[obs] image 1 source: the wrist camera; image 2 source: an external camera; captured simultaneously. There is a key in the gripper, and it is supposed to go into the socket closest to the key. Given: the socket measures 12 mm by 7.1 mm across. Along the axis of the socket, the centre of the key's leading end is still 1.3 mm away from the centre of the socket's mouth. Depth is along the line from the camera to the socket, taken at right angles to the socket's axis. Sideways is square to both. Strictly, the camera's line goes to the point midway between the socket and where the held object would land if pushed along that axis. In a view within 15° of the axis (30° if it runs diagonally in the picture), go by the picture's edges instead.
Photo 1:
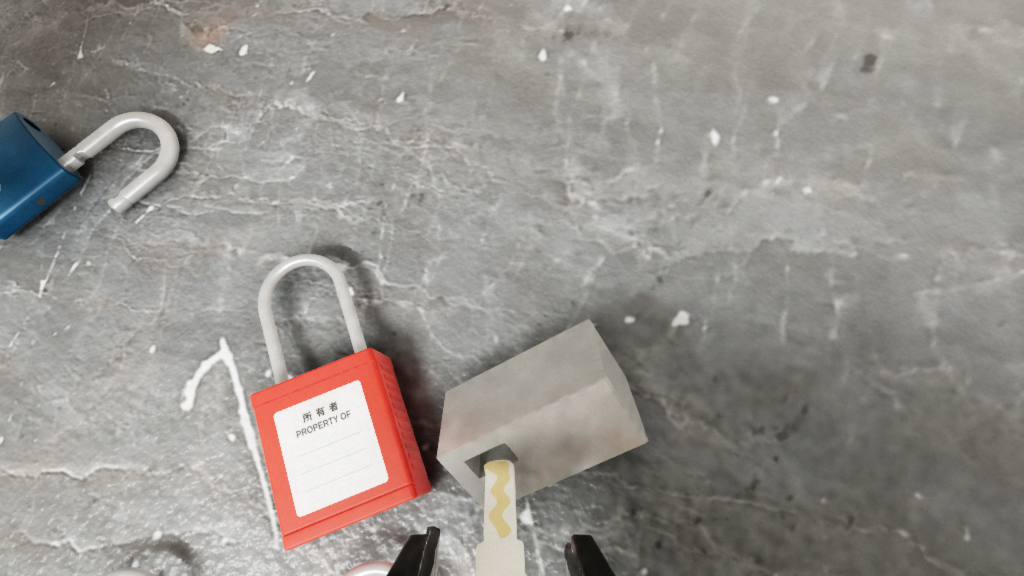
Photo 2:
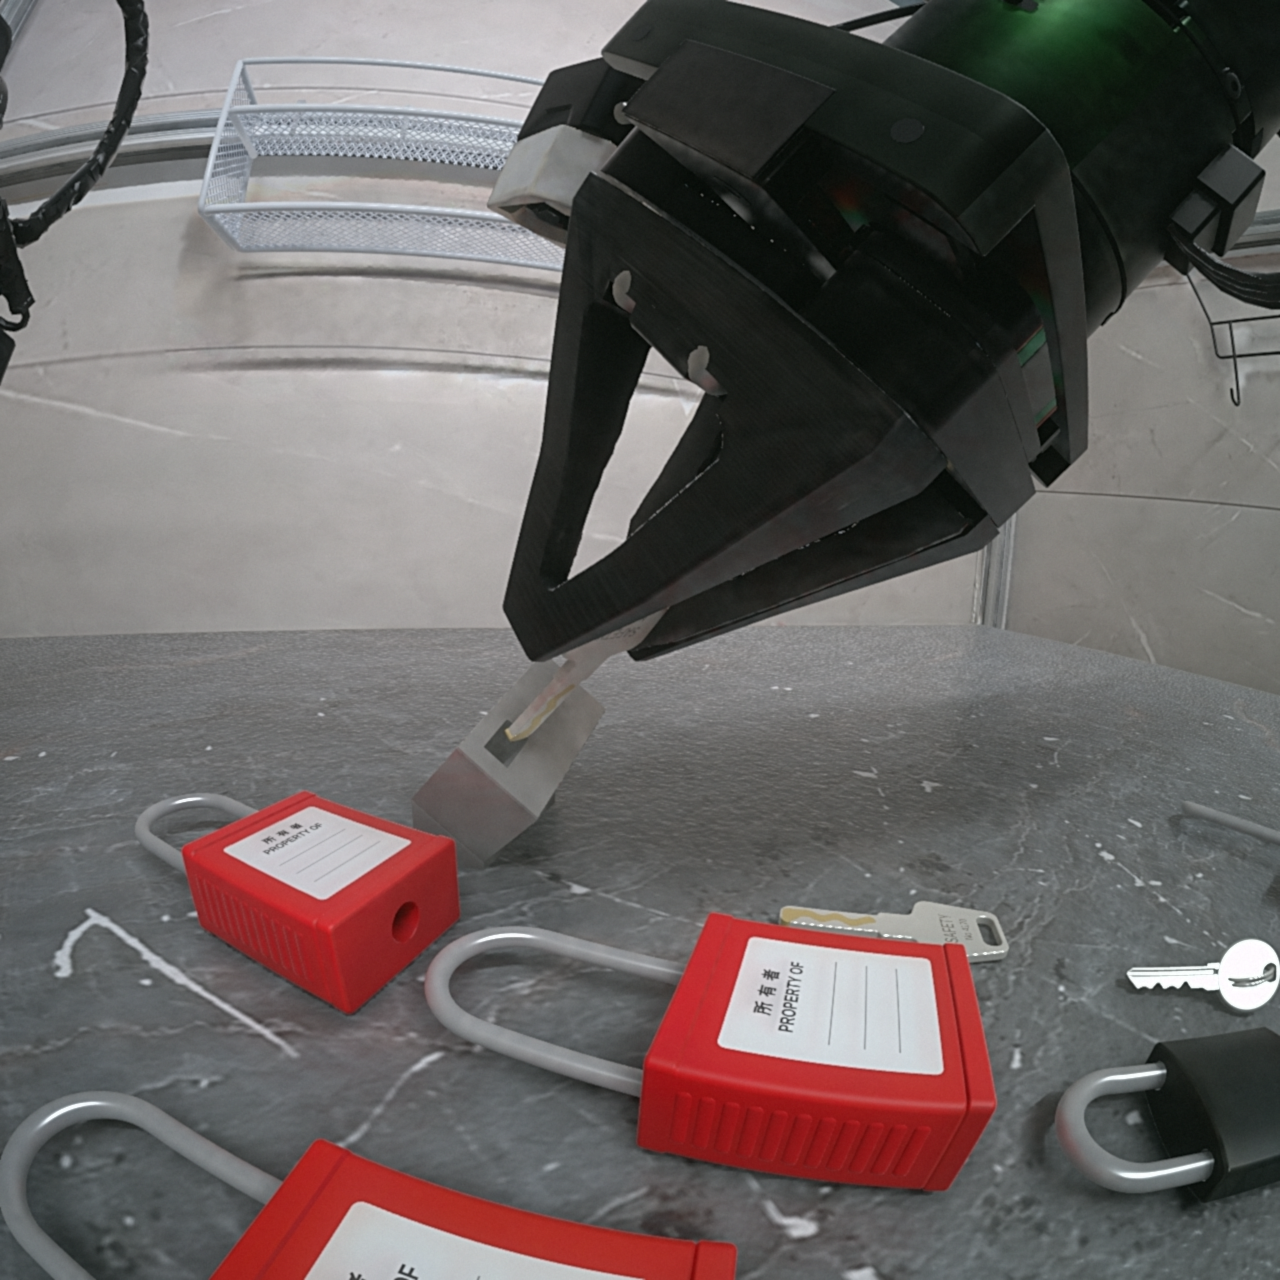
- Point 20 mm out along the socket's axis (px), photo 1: (490, 532)
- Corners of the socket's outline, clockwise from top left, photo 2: (507, 718), (529, 738), (507, 768), (483, 746)

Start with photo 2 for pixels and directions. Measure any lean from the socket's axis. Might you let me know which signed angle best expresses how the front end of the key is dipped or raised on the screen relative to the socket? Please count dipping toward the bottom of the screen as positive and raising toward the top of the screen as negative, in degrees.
+1.5°
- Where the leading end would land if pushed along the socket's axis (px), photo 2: (512, 739)
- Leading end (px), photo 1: (499, 462)
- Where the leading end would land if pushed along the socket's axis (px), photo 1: (499, 458)

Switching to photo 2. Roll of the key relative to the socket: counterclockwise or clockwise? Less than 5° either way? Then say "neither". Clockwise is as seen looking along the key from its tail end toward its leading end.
Clockwise

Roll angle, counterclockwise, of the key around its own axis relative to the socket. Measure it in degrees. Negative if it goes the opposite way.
-26.7
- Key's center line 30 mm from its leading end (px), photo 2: (589, 656)
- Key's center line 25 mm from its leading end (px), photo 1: (499, 555)

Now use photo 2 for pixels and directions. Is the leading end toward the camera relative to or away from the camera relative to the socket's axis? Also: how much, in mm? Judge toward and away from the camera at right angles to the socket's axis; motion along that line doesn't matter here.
Away, 1.9 mm
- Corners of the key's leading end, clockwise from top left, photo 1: (484, 460), (512, 458), (513, 465), (485, 467)
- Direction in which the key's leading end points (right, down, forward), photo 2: [-0.61, 0.62, 0.49]
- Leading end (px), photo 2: (514, 736)
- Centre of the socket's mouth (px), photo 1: (491, 460)
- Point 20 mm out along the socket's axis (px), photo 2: (555, 694)
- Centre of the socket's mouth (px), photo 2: (507, 742)
